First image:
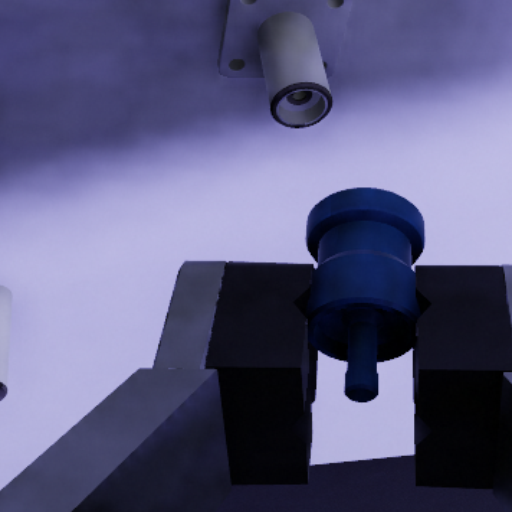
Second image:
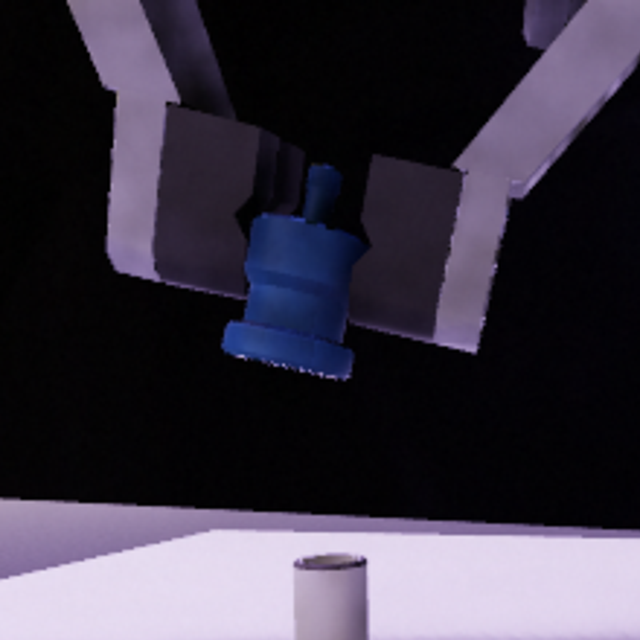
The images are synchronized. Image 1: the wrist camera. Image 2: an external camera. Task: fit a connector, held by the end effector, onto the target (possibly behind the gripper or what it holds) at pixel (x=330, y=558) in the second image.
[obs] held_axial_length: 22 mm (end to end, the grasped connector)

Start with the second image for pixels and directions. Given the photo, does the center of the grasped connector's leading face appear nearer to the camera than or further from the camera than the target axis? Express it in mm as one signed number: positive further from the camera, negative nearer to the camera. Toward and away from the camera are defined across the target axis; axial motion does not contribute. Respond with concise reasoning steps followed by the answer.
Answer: The second image: leading end at x=286, y=366, target at x=330, y=558
The first image: leading end at x=365, y=223, target at x=302, y=107
Let g be the gap along the axis, d the offset away from the second image's camera, and s the offset to the right in the second image
s ≈ -4.4 mm
In the second image it looks 21.1 mm out along the axis: 0.99 g + 0.16 d = 21.1
In the first image it looks 14.8 mm out along the axis: 0.72 g + 0.69 d + 0.07 s = 14.8
Solving: g = 21.4 mm, d = -0.4 mm
Final answer: -0.4
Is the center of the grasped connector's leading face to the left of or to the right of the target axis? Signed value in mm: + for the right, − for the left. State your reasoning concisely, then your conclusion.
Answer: Leading end at x=286, y=366, target at x=330, y=558
Gap along the axis ≈ 21.5 mm
Pushed straight on, it lands at x=290, y=561
Its miss has a component of 40.2 px to the left
Scale that way ≈ 9.16 px/mm
Offset = 40.2 / 9.16 = 4.4 mm
Final answer: -4.4
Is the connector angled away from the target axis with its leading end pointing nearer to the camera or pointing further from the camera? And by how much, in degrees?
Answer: 3 degrees further
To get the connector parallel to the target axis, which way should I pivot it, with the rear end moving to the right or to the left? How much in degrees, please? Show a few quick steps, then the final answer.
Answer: Leading end at x=286, y=366
20 mm back along its center line: x=323, y=185
If it were straight, that would be at x=282, y=181
The difference has a component of 41.2 px to the right
At about 9.5 px/mm, that's 41.2 / 9.5 = 4.3 mm
Its rear end leans asin(4.3 / 20) = 12° that way, so its leading end points to the left
Final answer: 12 degrees left
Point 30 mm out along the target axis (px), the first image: x=345, y=298
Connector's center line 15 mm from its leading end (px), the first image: x=362, y=336
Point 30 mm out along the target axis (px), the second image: x=325, y=291
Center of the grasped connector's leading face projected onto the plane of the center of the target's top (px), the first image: x=332, y=94
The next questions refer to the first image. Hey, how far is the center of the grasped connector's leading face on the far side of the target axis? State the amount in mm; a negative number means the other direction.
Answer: -1.1
